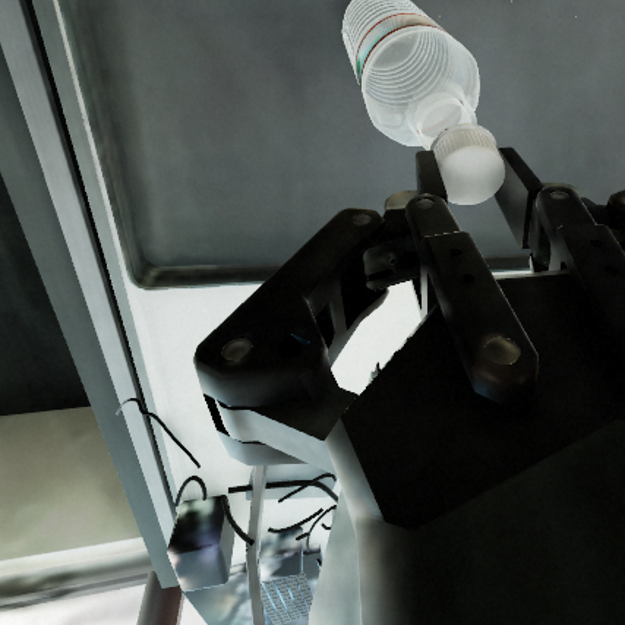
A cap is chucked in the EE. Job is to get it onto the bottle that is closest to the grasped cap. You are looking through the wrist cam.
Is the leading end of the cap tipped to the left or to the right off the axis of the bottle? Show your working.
Leading end at [462, 154]
10 mm back along its center line: [467, 168]
If it were straight, that would be at [470, 167]
The difference has a component of 2.7 px to the left
At about 2.63 px/mm, that's 2.7 / 2.63 = 1.0 mm
Its back end leans asin(1.0 / 10) = 6° that way, so its leading end points to the right
Answer: Right

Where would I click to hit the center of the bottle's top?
[446, 128]

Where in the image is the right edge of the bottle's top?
[471, 126]

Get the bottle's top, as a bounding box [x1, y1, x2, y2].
[421, 103, 471, 151]

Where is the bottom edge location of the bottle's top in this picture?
[445, 151]

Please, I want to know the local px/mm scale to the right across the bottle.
2.3

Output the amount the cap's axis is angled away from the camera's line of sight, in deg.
33°

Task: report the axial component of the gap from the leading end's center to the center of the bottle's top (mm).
21.5 mm

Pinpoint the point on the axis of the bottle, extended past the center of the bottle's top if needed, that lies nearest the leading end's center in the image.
[461, 151]

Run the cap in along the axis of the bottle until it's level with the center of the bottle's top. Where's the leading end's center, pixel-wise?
[447, 131]

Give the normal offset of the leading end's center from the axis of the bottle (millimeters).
1.2 mm
